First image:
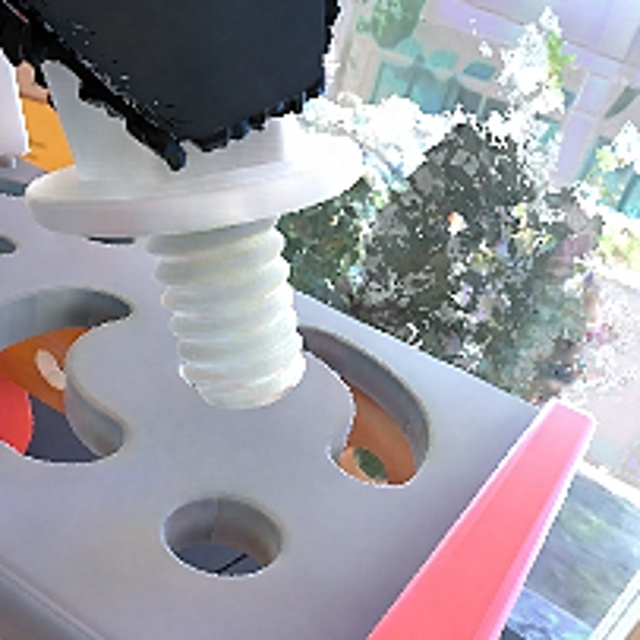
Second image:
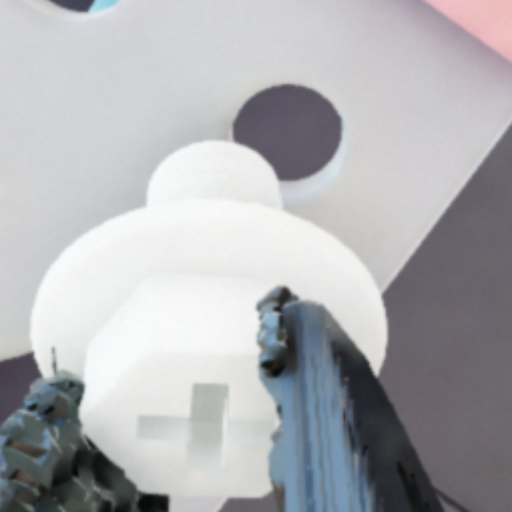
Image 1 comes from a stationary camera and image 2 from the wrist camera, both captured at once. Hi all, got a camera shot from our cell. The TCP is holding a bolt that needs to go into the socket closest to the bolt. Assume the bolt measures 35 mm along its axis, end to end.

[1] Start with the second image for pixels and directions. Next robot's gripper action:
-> Swing the bolt's back end 22° toward the top of the picture, pivoting on its leading end. Move the bolt 8.1 mm to the right. Then slide it straight in.
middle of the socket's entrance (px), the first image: (225, 532)
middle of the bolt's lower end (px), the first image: (253, 386)
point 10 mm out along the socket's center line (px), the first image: (237, 472)
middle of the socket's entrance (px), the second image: (288, 143)
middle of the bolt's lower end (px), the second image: (217, 182)
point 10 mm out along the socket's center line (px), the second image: (288, 163)
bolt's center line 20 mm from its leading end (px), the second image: (213, 305)
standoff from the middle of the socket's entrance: 18.1 mm
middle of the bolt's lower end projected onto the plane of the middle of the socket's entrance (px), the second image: (226, 144)
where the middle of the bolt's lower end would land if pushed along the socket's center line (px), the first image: (229, 497)
